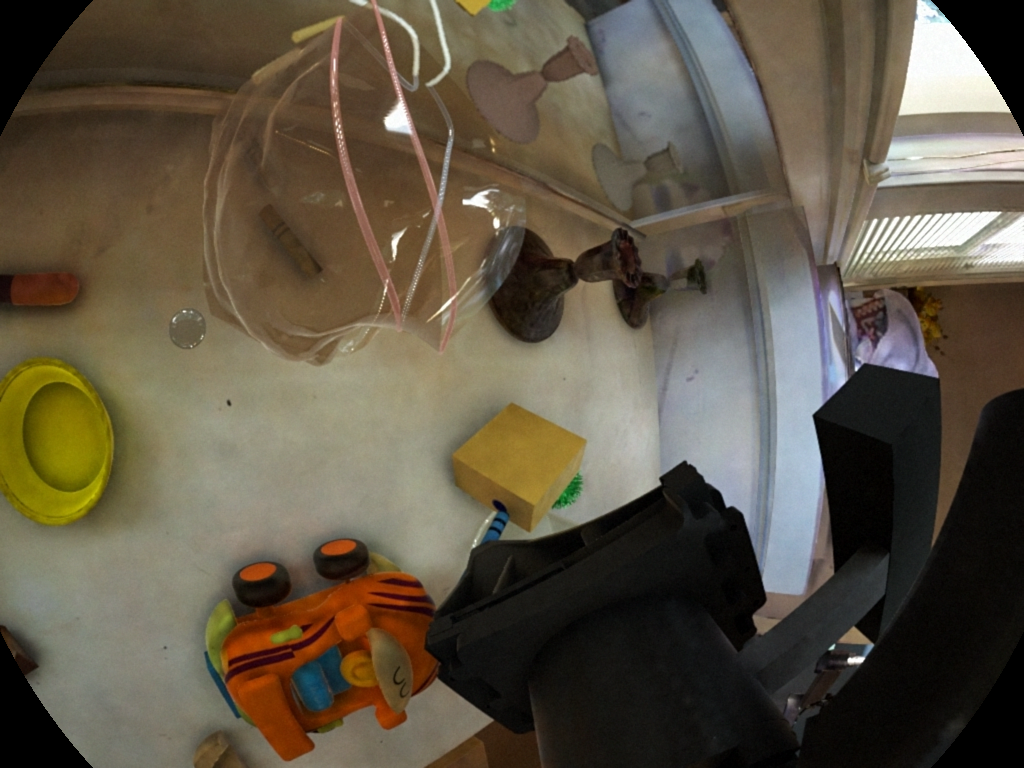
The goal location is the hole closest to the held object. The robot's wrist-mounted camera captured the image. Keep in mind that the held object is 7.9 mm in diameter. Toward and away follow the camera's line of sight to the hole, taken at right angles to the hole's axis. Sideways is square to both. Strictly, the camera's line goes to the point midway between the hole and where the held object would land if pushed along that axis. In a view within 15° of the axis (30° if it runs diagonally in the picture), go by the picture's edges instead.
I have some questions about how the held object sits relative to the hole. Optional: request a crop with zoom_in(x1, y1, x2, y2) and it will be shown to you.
zoom_in(440, 480, 540, 580)
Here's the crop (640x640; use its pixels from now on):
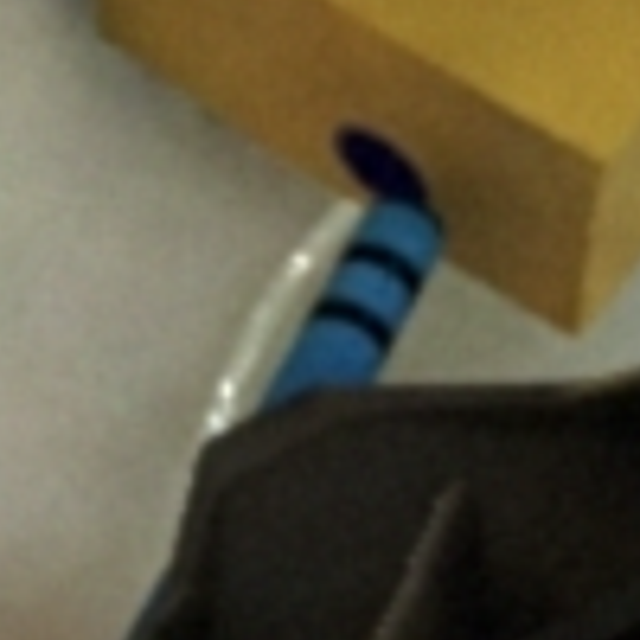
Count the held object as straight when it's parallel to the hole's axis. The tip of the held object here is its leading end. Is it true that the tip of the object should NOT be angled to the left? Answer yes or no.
yes
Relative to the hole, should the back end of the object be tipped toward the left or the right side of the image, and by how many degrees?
Toward the left side, 10.6 degrees
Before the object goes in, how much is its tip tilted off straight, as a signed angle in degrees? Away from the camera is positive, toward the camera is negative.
+13.7°
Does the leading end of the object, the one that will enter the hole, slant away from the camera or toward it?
away
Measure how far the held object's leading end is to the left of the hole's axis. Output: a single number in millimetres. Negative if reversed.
-5.1
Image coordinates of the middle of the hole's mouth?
(381, 168)
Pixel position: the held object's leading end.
(408, 220)
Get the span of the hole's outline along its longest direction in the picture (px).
95 px
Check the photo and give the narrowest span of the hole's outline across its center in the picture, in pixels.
43 px
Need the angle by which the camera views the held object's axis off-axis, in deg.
50.8°
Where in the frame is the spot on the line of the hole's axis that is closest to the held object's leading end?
(360, 190)
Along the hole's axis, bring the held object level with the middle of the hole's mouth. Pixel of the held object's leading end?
(429, 198)
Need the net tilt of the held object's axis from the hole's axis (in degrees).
17.2°
